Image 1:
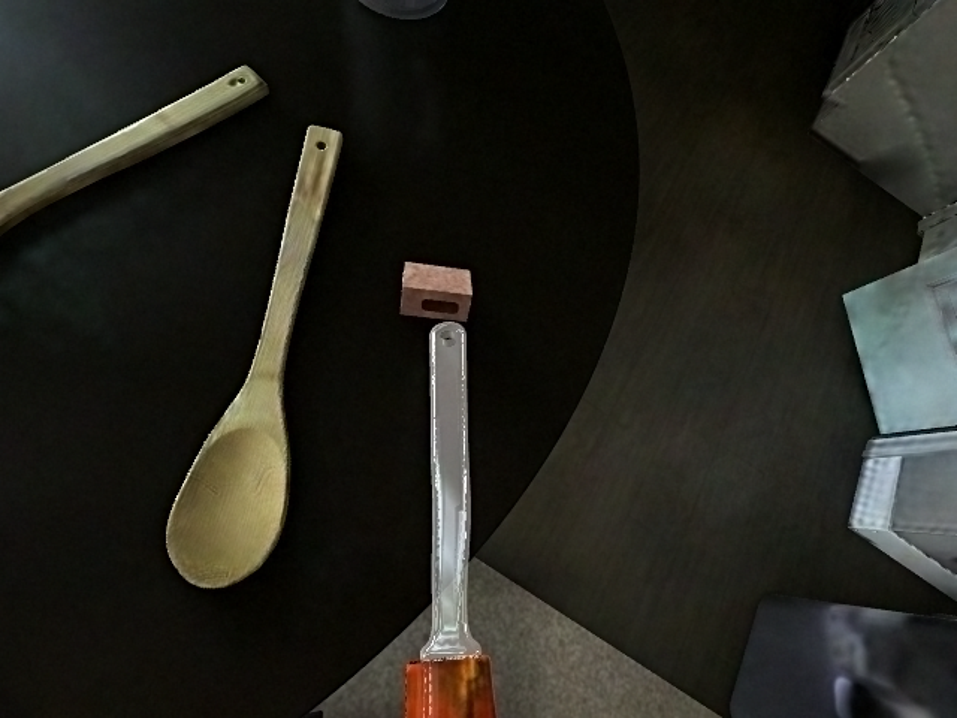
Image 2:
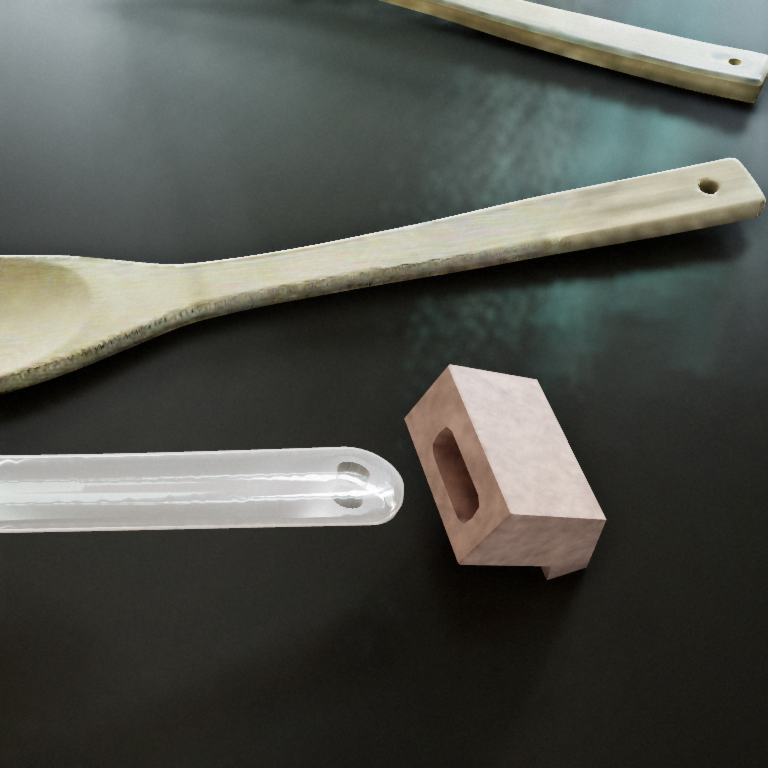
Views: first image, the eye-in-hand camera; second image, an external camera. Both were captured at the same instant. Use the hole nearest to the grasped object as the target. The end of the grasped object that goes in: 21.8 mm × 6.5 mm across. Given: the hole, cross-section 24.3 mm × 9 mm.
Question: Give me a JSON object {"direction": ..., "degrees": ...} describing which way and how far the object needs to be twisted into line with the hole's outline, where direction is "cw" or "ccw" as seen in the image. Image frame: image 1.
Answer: {"direction": "cw", "degrees": 17}
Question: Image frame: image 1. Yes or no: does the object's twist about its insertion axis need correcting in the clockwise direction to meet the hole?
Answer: Yes
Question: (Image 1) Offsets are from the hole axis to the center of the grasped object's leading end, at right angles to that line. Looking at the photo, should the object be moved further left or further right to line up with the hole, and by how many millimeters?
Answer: Further left, 4.2 mm
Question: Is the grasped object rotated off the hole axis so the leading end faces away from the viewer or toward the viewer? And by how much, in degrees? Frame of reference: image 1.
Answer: 8 degrees toward
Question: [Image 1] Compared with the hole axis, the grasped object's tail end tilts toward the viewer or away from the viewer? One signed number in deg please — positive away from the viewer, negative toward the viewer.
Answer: 8
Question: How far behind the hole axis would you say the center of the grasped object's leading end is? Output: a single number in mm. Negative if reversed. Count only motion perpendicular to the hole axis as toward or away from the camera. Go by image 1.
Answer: 0.2
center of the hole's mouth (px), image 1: (440, 306)
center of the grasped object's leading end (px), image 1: (447, 324)
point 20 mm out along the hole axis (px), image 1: (440, 325)
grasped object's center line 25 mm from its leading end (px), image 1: (448, 355)
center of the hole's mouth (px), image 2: (454, 474)
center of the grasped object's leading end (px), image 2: (398, 483)
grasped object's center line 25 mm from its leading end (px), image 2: (294, 487)
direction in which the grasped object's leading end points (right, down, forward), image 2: [0.88, 0.01, 0.48]
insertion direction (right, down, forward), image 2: [0.82, 0.12, 0.56]
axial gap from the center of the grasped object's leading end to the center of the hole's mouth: 18.0 mm
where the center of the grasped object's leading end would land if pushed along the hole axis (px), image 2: (461, 487)
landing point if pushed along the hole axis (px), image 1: (447, 306)
